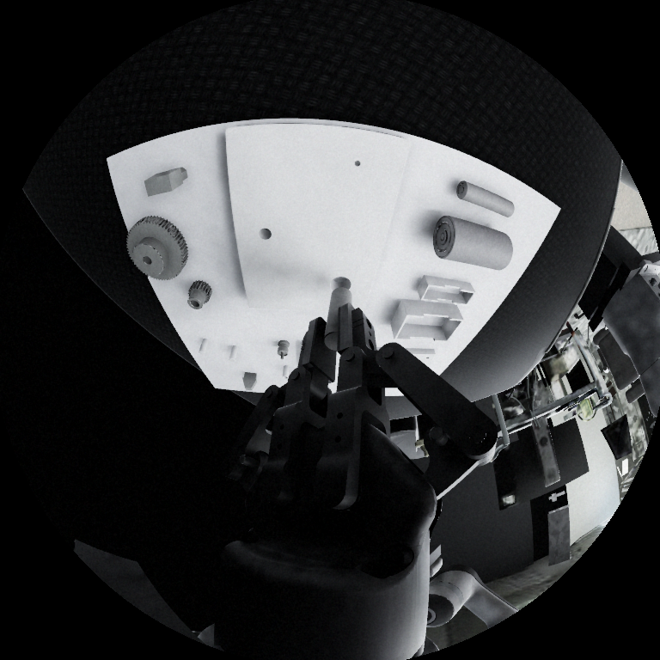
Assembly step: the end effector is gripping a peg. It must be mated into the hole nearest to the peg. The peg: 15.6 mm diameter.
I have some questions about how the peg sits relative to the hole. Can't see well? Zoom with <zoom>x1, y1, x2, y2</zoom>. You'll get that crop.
<zoom>290, 250, 410, 370</zoom>
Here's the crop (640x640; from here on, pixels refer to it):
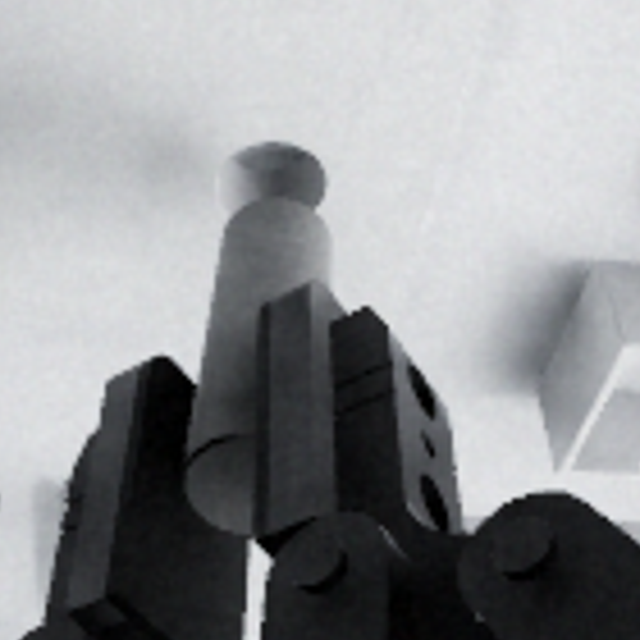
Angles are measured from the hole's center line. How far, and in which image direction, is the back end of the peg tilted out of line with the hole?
5° to the left
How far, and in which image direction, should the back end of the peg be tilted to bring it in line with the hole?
5° to the right
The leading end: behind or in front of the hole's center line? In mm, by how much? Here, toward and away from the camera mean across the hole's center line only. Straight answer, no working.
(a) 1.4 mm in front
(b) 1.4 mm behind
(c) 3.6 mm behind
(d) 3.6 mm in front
d
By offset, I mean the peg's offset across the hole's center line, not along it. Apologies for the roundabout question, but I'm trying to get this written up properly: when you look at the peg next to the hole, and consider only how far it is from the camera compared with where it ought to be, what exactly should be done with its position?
Move it farther from the camera
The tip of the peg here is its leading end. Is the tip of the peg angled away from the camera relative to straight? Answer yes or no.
yes
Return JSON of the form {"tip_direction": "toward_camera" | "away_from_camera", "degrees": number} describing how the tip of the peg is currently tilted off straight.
{"tip_direction": "away_from_camera", "degrees": 11}
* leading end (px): (277, 243)
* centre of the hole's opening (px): (270, 186)
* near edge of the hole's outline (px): (267, 142)
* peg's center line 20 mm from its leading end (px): (268, 329)
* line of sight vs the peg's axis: 33°
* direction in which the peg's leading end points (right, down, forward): [0.10, -0.66, 0.75]
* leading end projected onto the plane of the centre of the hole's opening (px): (271, 167)
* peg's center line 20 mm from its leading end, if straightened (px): (285, 350)
